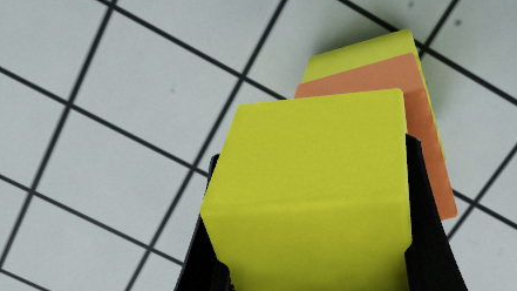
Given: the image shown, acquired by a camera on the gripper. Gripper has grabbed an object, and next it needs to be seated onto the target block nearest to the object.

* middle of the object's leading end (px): [332, 162]
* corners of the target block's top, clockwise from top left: [281, 127], [425, 87], [459, 218], [327, 251]
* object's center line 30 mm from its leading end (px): [319, 260]
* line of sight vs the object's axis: 37.4 deg
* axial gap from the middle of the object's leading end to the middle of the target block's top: 6.6 mm
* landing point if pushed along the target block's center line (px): [333, 150]
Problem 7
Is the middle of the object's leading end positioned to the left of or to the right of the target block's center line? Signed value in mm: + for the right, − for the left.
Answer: -9.6
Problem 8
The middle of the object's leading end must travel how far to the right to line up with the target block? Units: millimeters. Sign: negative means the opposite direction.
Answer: 9.6
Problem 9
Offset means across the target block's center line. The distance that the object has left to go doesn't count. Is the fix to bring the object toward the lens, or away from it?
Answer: Away from the lens, 5.9 mm.
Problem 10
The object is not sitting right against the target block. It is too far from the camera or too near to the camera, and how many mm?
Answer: Too near to the camera, by 5.9 mm.
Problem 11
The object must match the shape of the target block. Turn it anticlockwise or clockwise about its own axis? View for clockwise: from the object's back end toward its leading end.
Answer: anticlockwise
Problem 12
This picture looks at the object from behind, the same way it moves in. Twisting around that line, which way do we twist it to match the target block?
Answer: Counterclockwise.
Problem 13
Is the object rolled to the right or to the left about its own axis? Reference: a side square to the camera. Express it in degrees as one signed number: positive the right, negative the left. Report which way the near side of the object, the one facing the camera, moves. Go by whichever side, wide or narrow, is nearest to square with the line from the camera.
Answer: -15.0
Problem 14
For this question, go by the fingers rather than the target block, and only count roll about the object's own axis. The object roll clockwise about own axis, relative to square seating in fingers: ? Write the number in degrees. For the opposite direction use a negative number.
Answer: 0.5
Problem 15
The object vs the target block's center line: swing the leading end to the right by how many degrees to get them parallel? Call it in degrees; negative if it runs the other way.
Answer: -1.5
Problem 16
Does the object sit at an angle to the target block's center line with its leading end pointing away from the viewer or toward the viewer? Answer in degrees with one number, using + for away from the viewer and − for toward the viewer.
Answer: -12.6
